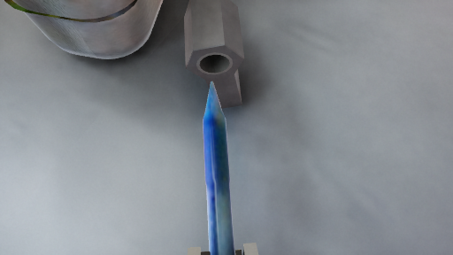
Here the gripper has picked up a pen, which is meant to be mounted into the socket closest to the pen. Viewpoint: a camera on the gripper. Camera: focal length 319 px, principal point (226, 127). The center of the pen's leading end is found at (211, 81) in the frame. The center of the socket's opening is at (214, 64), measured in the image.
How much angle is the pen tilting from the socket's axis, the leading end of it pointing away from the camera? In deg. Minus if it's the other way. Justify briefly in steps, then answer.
Leading end at (211, 81)
50 mm back along its center line: (219, 196)
If it were straight, that would be at (220, 196)
The difference has a component of 0.2 px away from the camera
At about 0.62 px/mm, that's 0.2 / 0.62 = 0.3 mm
Its back end leans asin(0.3 / 50) = 0° that way
=> 0
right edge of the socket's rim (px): (229, 63)
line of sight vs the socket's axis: 54°
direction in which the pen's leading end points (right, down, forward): [-0.08, -0.91, 0.41]
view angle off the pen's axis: 57°
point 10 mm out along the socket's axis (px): (216, 82)
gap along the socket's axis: 11.0 mm
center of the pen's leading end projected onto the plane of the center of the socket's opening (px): (210, 61)
